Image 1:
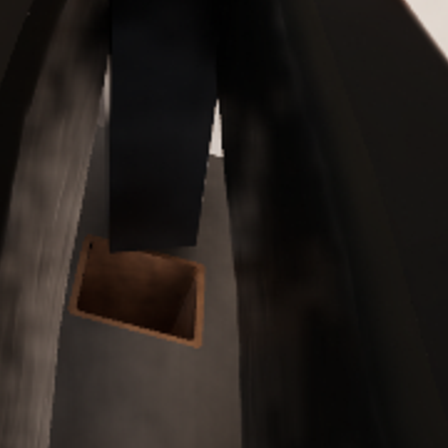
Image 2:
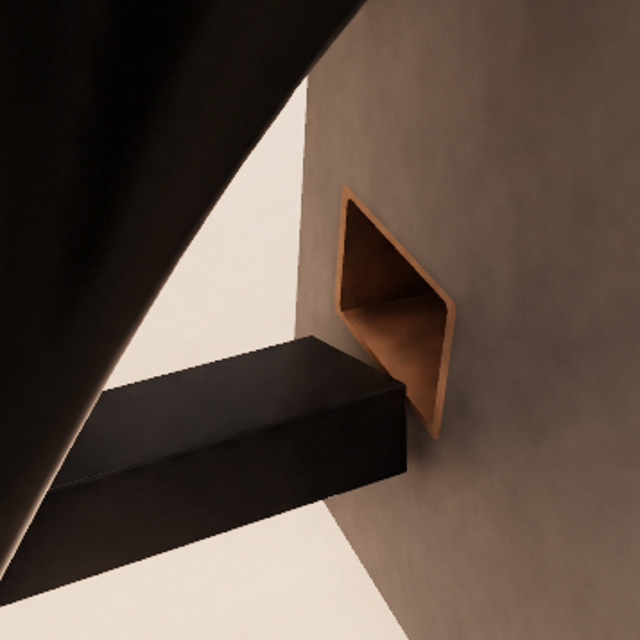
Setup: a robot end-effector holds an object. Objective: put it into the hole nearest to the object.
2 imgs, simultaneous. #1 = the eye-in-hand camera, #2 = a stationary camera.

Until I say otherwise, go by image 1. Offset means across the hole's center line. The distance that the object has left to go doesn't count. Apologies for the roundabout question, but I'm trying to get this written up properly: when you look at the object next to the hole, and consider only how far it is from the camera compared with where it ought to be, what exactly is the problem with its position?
It's too far from the camera

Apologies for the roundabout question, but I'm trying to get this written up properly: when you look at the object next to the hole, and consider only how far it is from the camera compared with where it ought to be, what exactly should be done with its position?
Move it closer to the camera

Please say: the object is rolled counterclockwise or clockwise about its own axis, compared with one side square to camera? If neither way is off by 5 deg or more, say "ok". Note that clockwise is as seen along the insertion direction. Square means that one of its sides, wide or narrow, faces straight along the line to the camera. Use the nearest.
Counterclockwise

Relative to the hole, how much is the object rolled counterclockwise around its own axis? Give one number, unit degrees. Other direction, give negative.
15

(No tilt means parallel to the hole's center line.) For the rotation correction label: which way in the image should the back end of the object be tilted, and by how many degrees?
Right, 9°

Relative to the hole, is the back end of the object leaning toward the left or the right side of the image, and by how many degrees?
Toward the left side, 9 degrees

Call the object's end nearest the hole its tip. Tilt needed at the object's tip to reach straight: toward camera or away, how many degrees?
Toward, 6°

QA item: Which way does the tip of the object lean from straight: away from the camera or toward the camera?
The tip leans 6° away from the camera.
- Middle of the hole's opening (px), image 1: (139, 287)
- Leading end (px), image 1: (149, 227)
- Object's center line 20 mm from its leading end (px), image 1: (156, 132)
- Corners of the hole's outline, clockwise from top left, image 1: (90, 238), (198, 267), (194, 341), (75, 310)
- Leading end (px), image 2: (359, 400)
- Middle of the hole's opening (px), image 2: (388, 307)
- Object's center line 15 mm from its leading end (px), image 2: (181, 453)
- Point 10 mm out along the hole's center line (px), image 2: (256, 334)
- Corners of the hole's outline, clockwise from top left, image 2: (347, 195), (448, 305), (432, 428), (339, 309)
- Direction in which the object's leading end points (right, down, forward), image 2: [0.89, -0.21, 0.42]
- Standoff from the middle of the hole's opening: 1.7 mm
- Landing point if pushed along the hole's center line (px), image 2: (379, 395)
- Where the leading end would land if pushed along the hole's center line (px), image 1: (147, 234)

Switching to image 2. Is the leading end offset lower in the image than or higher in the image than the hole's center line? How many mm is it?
6.1 mm lower

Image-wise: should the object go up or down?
Up
